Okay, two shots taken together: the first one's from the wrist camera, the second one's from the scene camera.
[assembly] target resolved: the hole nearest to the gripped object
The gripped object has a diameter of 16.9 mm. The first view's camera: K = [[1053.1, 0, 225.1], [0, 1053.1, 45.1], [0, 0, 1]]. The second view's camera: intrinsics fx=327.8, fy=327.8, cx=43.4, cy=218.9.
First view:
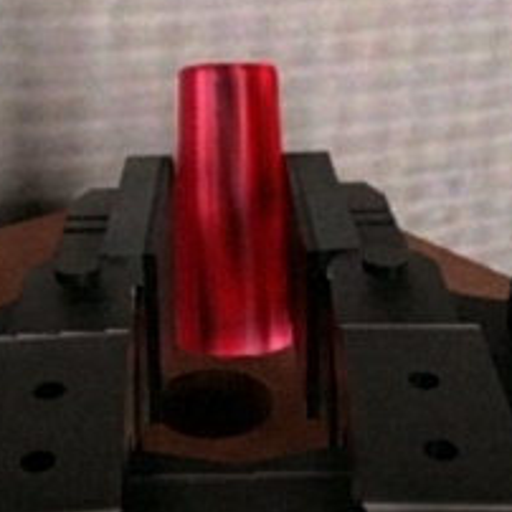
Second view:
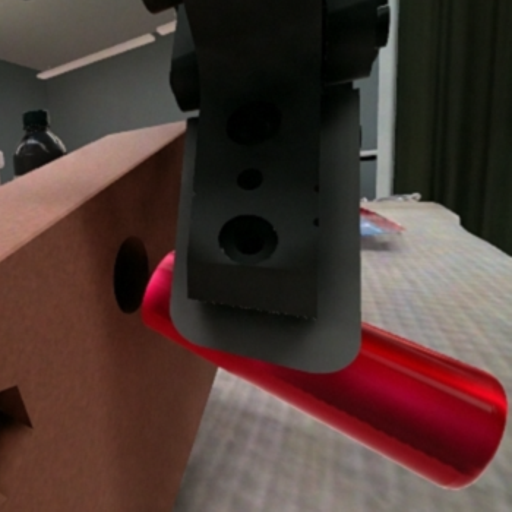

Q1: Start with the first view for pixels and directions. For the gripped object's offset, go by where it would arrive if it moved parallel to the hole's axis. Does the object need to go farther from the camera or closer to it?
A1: Closer to the camera, by 2 mm.

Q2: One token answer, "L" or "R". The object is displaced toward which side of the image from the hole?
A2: R

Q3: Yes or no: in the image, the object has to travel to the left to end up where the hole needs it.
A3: Yes

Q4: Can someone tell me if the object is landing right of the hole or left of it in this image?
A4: It's landing right of it.

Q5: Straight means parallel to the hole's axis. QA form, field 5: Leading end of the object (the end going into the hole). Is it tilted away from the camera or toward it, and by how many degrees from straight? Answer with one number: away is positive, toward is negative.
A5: -18°
